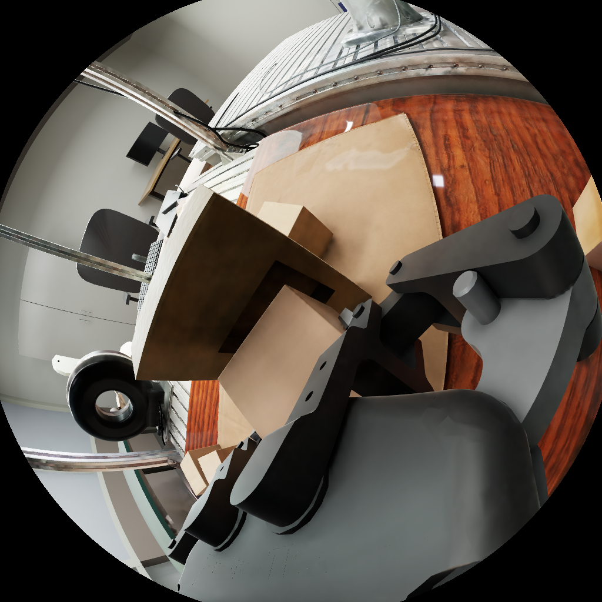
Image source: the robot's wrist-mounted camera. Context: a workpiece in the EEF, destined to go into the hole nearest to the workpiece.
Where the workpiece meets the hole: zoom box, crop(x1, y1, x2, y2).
crop(110, 150, 360, 400)
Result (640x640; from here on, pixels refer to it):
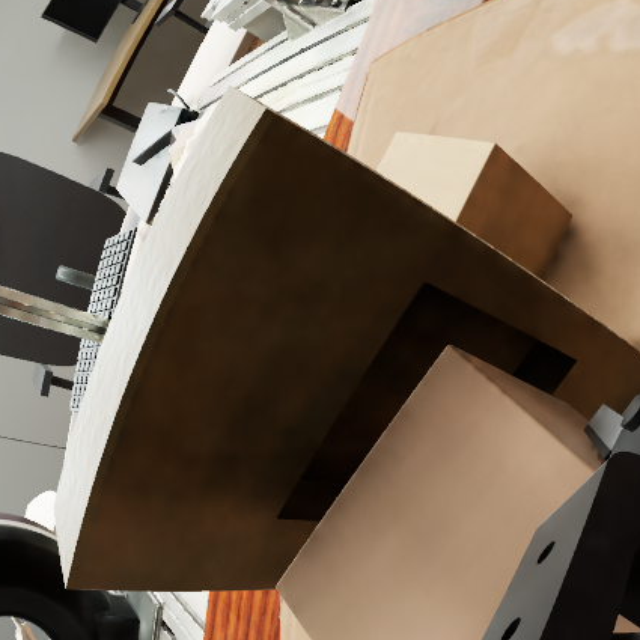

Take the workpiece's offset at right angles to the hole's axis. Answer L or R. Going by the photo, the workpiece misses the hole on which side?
L

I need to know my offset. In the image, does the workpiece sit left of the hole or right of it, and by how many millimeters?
Left of it, 8.1 mm

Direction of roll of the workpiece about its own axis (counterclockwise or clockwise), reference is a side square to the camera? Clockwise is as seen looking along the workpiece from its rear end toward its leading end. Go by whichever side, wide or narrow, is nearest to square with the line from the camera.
Counterclockwise

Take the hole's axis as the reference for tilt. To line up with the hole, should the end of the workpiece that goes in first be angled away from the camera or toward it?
away

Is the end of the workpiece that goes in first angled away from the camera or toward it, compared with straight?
toward

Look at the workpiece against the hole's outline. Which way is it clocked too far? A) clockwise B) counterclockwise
A

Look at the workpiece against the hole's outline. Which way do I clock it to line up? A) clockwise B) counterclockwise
B
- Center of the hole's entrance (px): x=441, y=432
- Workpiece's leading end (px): x=439, y=485
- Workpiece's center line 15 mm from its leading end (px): x=484, y=532
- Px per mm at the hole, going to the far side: 2.4
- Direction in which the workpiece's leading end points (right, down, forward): [-0.67, -0.58, 0.46]
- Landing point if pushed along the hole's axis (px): x=413, y=453
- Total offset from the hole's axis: 8.1 mm
